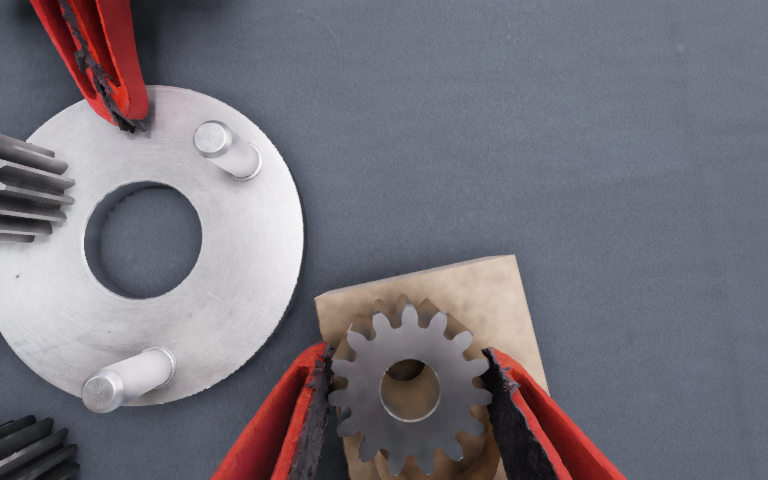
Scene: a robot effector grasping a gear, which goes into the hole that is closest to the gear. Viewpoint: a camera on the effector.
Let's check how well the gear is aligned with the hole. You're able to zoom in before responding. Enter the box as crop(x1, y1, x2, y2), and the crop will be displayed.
crop(240, 40, 680, 480)
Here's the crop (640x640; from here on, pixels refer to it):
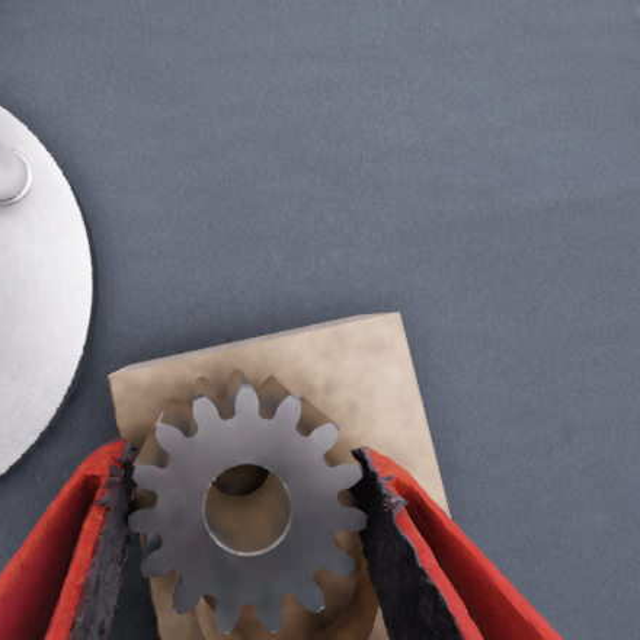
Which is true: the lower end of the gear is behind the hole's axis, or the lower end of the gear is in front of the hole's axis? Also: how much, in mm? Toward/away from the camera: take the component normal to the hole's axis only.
30.5 mm in front
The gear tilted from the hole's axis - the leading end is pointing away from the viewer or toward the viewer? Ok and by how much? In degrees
1° toward
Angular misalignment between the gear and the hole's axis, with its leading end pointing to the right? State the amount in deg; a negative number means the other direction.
0
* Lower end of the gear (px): (237, 462)
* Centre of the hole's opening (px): (286, 585)
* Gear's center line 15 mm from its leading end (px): (242, 486)
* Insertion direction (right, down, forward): [0.00, 0.08, 1.00]
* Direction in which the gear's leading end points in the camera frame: [-0.01, 0.06, 1.00]
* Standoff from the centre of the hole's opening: 2.8 mm
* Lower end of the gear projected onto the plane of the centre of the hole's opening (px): (236, 458)
